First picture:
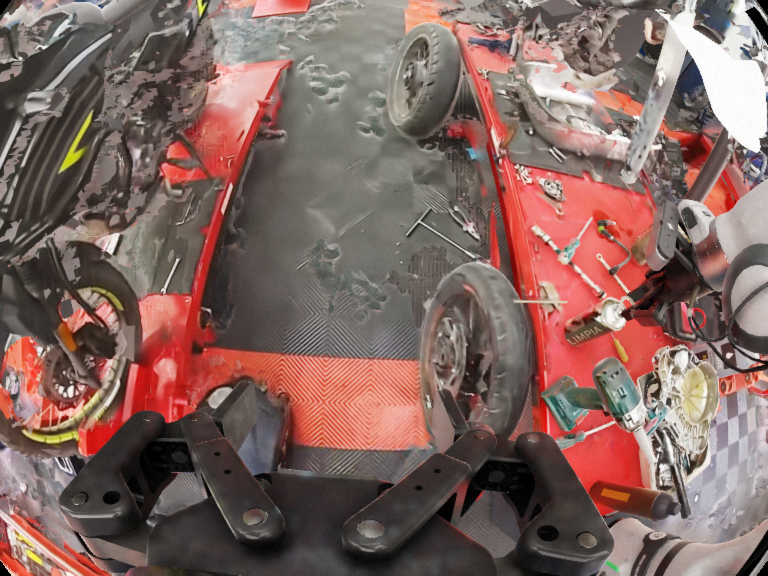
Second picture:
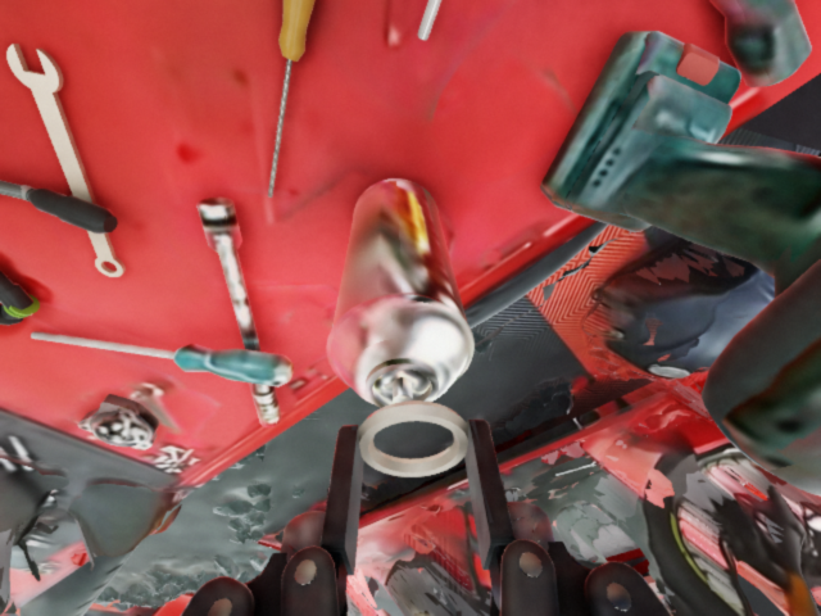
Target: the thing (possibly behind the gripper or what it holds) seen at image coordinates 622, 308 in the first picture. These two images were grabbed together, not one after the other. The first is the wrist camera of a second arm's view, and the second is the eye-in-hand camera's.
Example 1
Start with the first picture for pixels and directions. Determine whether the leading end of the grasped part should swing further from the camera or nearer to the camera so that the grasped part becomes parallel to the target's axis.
Further
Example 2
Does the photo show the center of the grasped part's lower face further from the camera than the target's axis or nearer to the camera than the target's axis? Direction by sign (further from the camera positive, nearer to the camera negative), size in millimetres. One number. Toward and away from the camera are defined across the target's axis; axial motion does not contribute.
-3
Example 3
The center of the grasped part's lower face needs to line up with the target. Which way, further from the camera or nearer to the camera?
Further
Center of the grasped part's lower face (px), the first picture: [627, 307]
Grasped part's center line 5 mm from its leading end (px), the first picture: [628, 306]
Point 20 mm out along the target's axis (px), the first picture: [629, 305]
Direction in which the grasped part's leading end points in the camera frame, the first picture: [-0.07, 0.36, 0.93]
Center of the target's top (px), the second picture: [402, 400]
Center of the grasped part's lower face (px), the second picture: [413, 434]
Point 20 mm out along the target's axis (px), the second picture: [404, 448]
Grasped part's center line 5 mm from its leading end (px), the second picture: [413, 447]
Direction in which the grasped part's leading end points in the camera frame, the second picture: [-0.03, -0.60, 0.80]
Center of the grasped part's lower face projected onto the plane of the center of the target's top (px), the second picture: [411, 401]
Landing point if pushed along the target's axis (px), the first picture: [621, 310]
